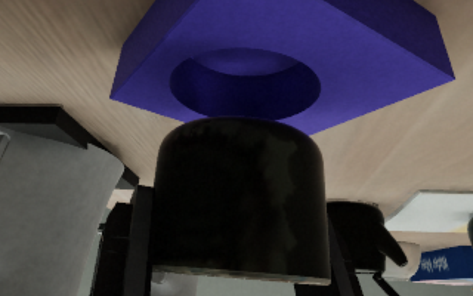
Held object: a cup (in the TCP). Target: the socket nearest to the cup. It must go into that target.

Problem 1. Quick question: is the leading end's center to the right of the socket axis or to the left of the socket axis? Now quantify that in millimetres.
0.6 mm left
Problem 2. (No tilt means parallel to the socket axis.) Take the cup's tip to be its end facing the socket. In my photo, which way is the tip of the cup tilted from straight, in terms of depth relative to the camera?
Toward the camera
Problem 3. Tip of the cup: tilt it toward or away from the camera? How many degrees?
Away, 1.9°
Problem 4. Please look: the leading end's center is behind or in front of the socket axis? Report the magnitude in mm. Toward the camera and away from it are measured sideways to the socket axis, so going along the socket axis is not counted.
4.3 mm in front
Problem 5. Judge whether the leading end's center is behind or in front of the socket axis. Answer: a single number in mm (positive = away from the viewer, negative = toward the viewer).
-4.3
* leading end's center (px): (240, 141)
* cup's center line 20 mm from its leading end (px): (238, 197)
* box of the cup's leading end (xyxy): [169, 112, 312, 161]
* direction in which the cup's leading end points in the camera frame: [0.07, -0.87, 0.48]
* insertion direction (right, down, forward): [0.07, -0.86, 0.51]
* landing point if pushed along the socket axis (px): (242, 86)
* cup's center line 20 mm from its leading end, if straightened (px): (238, 197)
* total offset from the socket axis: 4.4 mm
